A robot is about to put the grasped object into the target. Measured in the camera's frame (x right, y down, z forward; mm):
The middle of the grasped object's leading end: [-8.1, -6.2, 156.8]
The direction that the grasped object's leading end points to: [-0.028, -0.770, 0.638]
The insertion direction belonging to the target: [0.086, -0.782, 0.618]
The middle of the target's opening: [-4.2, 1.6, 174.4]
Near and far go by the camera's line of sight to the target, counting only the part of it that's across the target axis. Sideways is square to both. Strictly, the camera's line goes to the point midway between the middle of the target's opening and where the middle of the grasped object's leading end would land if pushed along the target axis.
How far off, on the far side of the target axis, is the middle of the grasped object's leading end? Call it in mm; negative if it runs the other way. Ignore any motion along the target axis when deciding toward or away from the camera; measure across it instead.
-18.2

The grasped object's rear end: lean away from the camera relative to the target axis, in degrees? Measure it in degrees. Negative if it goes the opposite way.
-2

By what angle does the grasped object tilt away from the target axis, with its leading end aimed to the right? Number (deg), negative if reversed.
-6

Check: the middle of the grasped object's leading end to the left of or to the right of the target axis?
Left
